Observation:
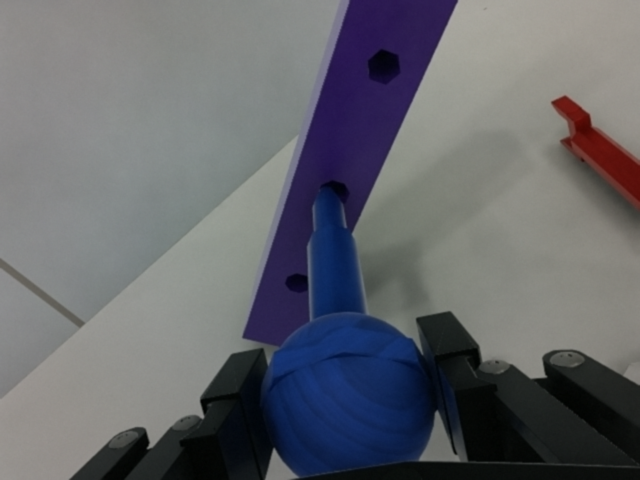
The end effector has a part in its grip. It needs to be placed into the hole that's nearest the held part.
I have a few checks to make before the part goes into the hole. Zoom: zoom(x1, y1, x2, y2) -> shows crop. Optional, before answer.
zoom(280, 140, 400, 260)
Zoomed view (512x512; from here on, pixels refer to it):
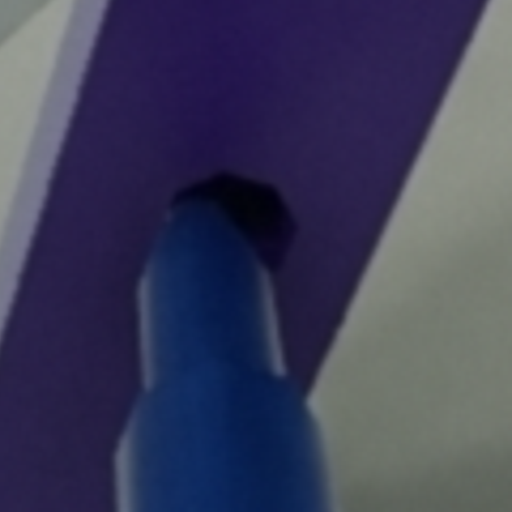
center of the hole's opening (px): (229,230)
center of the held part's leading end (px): (197,219)
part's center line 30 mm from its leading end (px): (222,456)
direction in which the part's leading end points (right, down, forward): [-0.04, -0.60, 0.80]
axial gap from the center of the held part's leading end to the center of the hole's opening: 4.4 mm
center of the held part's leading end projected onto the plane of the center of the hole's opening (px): (199,189)

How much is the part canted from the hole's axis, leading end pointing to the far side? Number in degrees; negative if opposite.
2

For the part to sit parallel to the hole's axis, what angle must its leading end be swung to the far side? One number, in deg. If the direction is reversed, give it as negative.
-2

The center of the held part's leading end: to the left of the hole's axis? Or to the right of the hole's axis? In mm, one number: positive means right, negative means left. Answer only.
-2.6

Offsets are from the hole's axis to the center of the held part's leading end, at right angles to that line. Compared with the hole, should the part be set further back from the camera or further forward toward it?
Further back

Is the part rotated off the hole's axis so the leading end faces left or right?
left

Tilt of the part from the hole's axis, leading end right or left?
left
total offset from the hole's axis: 4.6 mm
